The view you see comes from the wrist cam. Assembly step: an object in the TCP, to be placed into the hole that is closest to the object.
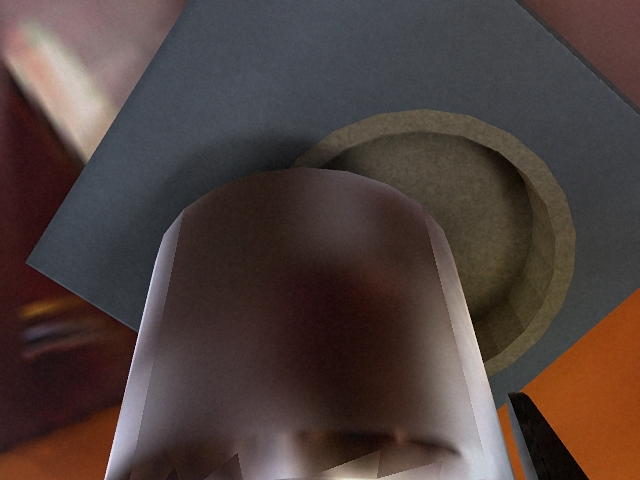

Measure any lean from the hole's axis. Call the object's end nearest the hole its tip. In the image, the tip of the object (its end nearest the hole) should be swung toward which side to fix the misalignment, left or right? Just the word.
right

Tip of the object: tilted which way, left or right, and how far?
2° to the left

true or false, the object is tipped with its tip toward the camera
true

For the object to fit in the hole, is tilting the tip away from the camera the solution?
Yes

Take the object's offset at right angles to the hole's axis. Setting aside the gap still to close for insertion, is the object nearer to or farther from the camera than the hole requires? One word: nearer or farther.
nearer

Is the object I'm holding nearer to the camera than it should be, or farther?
It's nearer than it should be.

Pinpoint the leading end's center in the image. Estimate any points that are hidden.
(305, 285)

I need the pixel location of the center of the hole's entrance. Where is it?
(412, 268)

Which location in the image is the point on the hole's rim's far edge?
(415, 383)

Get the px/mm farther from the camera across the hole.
4.6

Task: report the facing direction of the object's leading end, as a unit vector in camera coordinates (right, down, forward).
[-0.03, -0.69, 0.72]

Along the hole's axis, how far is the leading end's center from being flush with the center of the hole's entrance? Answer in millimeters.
9.3 mm

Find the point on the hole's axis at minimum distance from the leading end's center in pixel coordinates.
(418, 291)

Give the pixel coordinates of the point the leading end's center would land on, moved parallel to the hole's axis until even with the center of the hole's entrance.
(308, 263)

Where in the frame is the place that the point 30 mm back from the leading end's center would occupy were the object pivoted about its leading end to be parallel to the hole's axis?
(293, 393)
